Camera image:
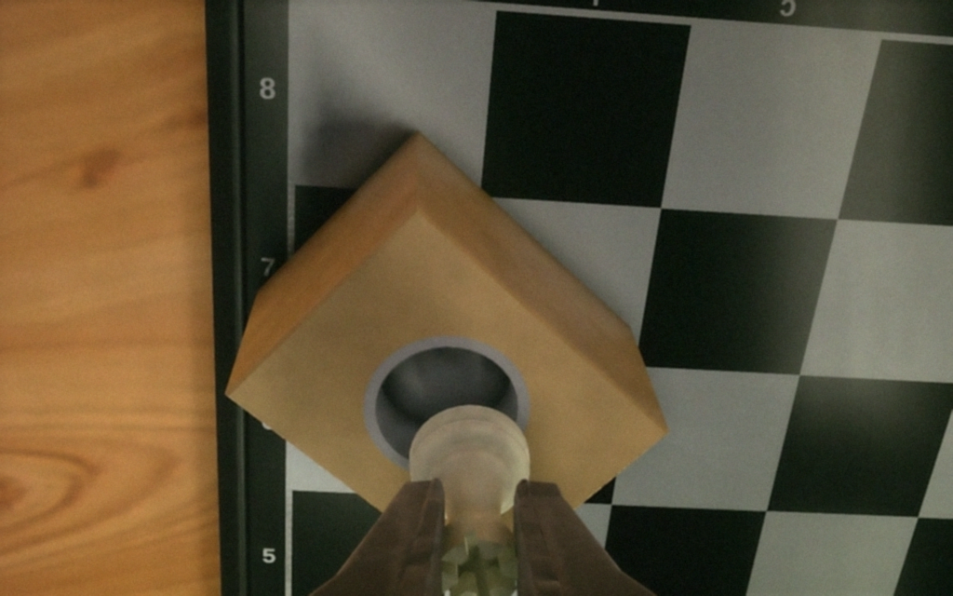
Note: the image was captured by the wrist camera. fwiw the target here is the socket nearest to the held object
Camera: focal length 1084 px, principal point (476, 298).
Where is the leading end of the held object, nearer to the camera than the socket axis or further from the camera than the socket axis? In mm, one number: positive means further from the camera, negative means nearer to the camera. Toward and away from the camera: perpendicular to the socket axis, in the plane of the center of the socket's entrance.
+7
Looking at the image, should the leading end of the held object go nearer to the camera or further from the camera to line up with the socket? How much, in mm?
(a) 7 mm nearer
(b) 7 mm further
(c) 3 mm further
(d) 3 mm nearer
a
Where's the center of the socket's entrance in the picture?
(446, 409)
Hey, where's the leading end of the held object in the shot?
(469, 455)
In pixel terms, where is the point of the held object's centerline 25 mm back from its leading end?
(477, 563)
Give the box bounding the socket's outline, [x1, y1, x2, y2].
[375, 347, 517, 468]
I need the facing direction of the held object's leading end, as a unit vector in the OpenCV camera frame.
[-0.05, -0.43, 0.90]
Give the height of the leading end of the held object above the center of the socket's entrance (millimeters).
2 mm
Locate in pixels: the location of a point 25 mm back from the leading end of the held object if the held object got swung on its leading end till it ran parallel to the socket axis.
(476, 563)
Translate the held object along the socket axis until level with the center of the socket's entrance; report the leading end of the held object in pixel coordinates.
(468, 445)
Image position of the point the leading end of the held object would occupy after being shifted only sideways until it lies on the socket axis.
(447, 418)
